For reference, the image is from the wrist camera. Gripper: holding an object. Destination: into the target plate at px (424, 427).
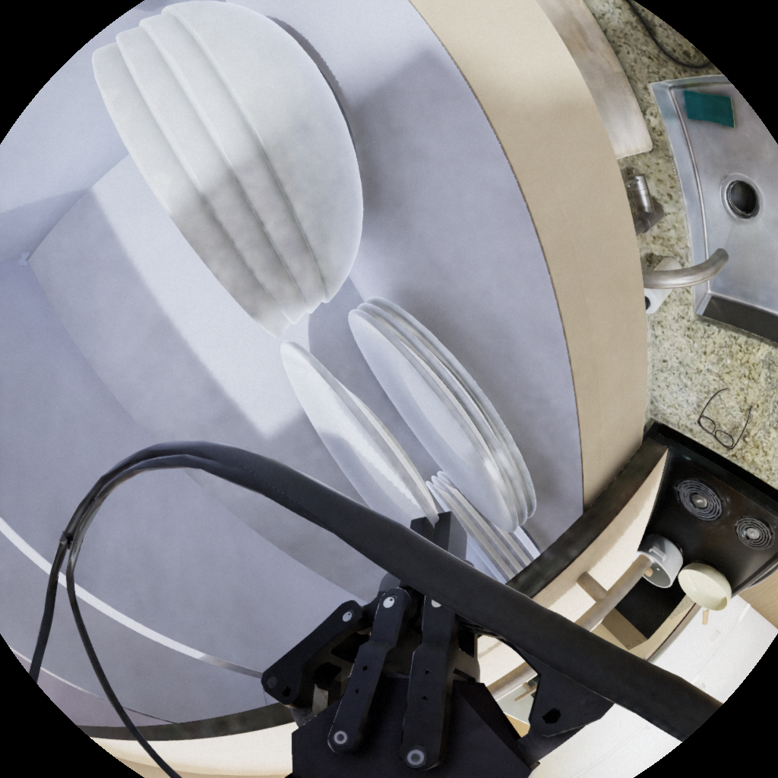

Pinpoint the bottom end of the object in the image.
(381,457)
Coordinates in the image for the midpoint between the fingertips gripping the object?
(439,527)
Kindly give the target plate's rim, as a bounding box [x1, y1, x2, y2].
[351, 317, 509, 528]
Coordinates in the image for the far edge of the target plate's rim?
(415,434)
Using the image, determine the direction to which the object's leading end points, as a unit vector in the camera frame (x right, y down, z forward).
[0.78, -0.52, 0.34]
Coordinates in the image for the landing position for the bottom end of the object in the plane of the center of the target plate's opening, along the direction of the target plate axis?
(425,424)
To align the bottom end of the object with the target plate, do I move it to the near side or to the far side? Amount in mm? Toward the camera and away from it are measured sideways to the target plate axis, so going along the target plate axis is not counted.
Hard to tell from this view: somewhere between 7 mm to the near side and 19 mm to the far side. I'd look again from closer, or from another side.
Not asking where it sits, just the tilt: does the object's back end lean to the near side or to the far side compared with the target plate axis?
near side
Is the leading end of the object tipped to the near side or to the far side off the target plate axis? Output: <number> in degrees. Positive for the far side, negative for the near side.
14
